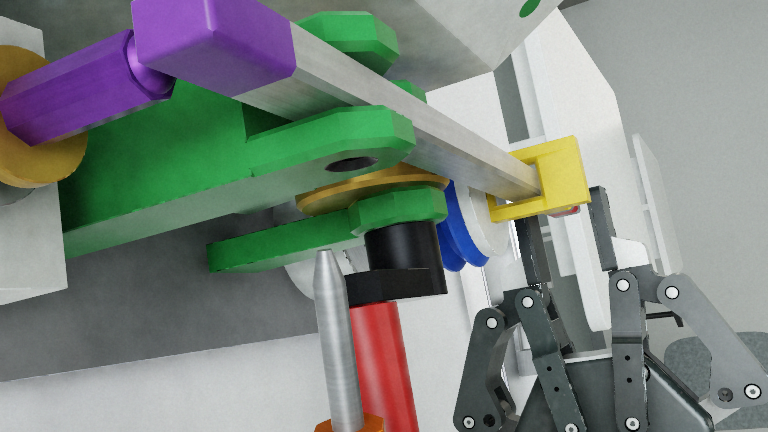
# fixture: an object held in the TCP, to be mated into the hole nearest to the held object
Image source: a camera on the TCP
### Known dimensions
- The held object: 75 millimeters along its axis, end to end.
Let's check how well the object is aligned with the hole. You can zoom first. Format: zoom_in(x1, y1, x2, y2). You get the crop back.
zoom_in(70, 72, 430, 432)
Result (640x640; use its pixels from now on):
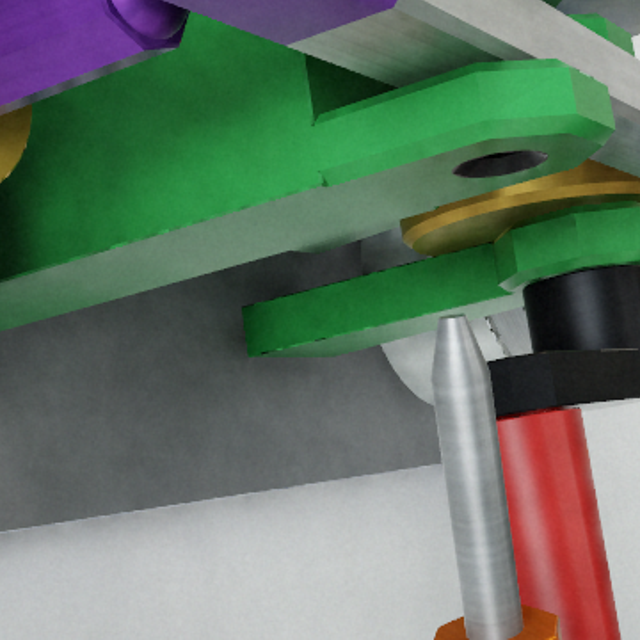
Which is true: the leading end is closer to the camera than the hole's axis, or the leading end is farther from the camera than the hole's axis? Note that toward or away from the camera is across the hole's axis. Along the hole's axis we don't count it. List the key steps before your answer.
Leading end at [452, 316], hole at [500, 164]
Gap along the axis ≈ 16.5 mm
Pushed straight in, it lands at [427, 159]
Its miss has a component of 16.1 px closer to the camera
Scale that way ≈ 2.36 px/mm
Offset = 16.1 / 2.36 = 6.8 mm
=> closer
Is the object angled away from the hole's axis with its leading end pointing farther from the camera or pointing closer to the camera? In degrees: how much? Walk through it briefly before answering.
If it were straight, the object would be seen about 83° from end-on
It's seen about 98° from end-on
Its rear end leans 98 - 83 = 15° farther from the camera, so its leading end points closer to the camera
=> 15° closer
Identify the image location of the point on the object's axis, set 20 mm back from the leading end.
[478, 508]
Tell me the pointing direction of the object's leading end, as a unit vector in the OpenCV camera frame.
[-0.13, -0.99, -0.10]
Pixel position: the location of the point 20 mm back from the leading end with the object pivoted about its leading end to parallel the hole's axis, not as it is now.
[483, 516]
